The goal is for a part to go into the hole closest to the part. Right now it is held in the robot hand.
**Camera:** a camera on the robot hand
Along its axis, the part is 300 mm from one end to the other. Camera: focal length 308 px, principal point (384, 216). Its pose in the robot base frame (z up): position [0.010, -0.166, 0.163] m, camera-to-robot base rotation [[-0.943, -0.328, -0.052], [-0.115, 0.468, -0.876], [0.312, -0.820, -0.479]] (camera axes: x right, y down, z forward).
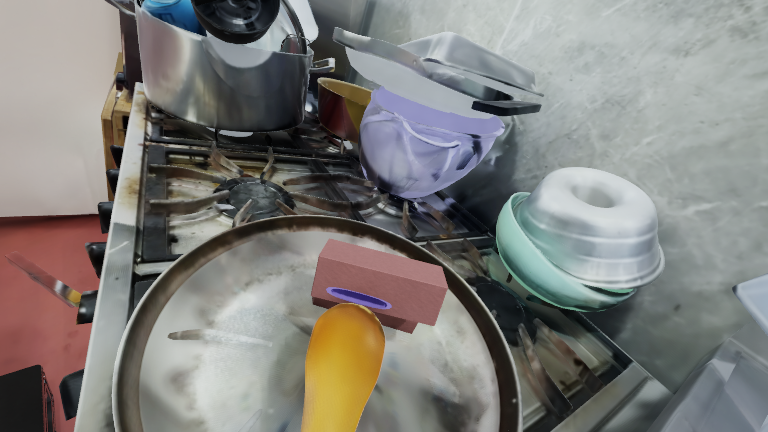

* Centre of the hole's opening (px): (358, 298)
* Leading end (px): (357, 305)
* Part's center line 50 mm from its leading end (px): (343, 360)
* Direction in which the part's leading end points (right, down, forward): [0.06, -0.35, 0.94]
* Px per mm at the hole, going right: 1.4
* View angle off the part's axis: 37 degrees
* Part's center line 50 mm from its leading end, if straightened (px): (345, 356)
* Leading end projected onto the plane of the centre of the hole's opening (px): (357, 302)

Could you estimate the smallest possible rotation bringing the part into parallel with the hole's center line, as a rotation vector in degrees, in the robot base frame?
[4, 0, 0]

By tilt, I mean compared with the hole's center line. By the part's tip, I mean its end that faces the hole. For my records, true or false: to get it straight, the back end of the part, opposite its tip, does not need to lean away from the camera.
True

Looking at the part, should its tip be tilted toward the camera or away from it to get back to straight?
away

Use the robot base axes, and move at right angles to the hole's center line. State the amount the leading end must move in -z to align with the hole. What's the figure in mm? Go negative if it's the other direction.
-3.4

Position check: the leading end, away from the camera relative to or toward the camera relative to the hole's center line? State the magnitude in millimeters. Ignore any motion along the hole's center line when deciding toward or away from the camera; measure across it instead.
Away, 3.5 mm

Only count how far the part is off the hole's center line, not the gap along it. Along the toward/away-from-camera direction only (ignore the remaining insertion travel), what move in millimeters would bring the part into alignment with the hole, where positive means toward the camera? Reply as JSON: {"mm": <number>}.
{"mm": 3.5}

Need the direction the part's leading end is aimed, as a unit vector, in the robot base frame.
[0.00, -0.99, -0.14]
